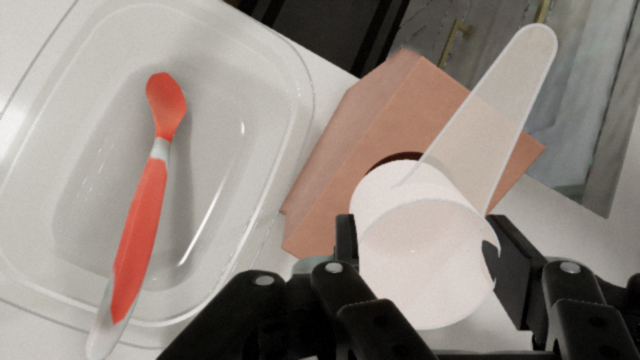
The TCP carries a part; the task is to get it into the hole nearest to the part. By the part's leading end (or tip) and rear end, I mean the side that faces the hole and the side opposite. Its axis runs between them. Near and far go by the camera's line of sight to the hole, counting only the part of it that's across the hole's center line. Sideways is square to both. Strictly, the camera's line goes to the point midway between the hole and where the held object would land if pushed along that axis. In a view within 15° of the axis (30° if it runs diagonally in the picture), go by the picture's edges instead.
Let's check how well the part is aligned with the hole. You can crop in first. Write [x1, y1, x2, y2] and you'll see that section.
[260, 110, 460, 310]
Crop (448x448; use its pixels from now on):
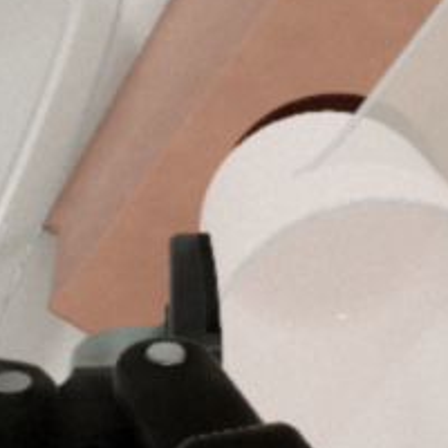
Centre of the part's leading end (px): (317, 220)
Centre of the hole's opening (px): (329, 203)
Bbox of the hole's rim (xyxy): [215, 93, 444, 305]
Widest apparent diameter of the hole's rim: 232 px
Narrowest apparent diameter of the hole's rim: 209 px
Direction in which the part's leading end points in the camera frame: [0.00, -0.34, 0.94]
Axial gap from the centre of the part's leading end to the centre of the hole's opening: 19.5 mm
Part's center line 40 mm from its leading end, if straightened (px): (362, 325)
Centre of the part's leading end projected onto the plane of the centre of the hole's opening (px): (301, 182)
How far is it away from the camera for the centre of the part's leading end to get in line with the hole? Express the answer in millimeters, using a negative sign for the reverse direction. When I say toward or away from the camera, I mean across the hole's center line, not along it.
+6.6
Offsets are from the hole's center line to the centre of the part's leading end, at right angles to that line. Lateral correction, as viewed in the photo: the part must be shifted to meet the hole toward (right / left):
Right
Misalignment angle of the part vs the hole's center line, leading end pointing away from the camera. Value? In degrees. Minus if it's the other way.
0
